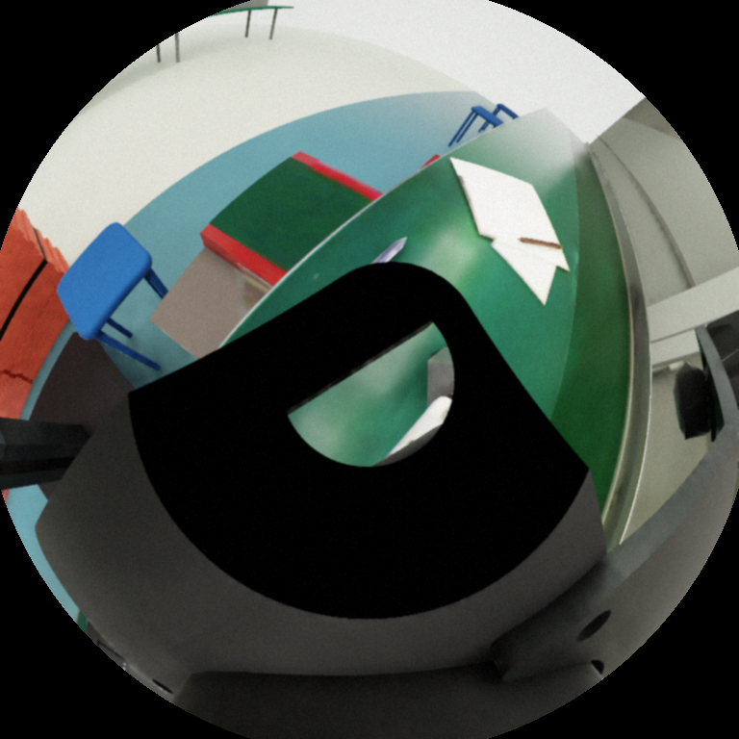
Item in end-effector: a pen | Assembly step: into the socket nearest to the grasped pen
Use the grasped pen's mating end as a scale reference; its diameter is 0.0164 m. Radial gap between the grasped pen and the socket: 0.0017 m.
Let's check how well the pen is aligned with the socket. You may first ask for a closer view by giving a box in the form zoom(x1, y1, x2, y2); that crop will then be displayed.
zoom(410, 350, 510, 450)
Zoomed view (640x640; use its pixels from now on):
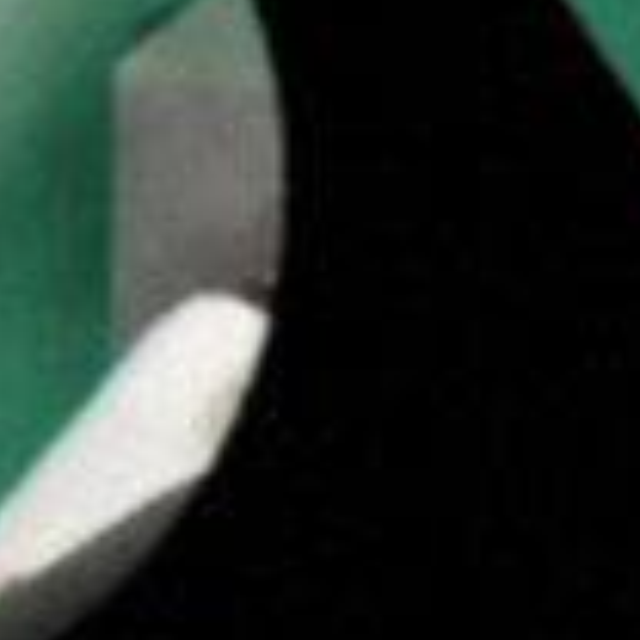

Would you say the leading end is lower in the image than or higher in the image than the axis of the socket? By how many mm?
3.0 mm lower

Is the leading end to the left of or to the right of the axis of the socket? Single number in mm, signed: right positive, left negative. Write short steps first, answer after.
Leading end at (274, 286), socket at (309, 265)
Gap along the axis ≈ 1.4 mm
Pushed straight in, it lands at (277, 281)
Its miss has a component of 28.9 px left
Scale that way ≈ 8.4 px/mm
Offset = 28.9 / 8.4 = 3.4 mm
=> -3.4
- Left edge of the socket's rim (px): (228, 245)
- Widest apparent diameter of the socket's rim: 170 px
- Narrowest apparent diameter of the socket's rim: 152 px
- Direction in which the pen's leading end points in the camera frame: [0.54, -0.33, 0.78]
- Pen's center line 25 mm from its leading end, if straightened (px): (205, 383)
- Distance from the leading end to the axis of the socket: 4.6 mm
